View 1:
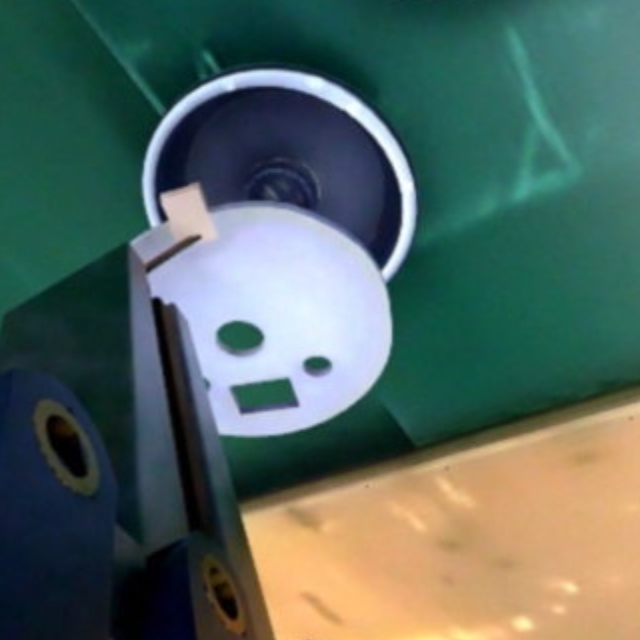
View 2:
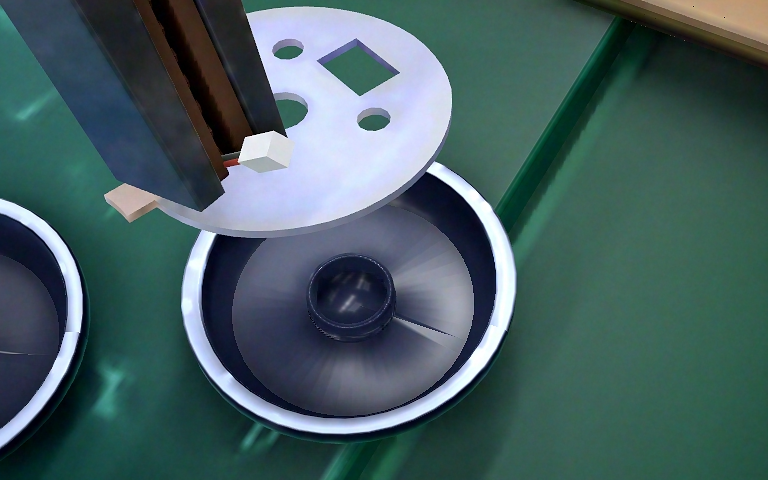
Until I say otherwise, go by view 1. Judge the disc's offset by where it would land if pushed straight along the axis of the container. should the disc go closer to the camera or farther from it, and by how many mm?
farther from the camera, 6 mm
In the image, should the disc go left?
Yes
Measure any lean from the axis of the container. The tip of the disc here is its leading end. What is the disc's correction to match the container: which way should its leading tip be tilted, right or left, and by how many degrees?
Right, 9.0 degrees
